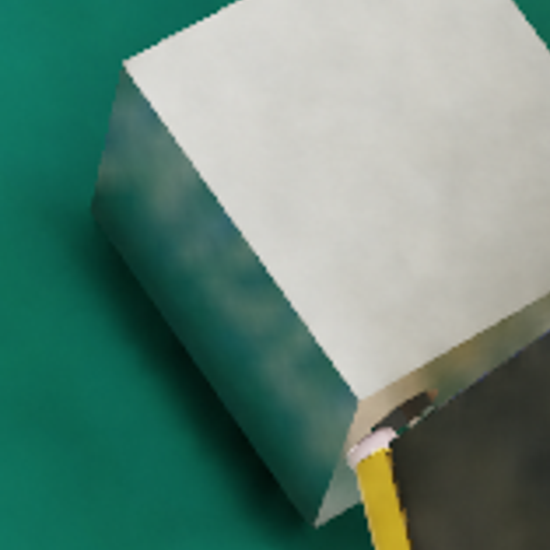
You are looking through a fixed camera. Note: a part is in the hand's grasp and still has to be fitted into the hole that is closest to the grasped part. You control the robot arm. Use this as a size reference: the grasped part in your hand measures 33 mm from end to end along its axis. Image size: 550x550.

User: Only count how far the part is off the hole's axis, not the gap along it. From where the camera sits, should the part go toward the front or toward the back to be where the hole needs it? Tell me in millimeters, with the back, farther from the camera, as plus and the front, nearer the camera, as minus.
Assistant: +5.6 mm
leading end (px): [367, 442]
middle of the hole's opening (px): [402, 415]
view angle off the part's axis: 74°
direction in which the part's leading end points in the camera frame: [-0.58, -0.75, 0.30]
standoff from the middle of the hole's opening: 1.6 mm
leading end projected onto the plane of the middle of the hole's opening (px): [358, 429]
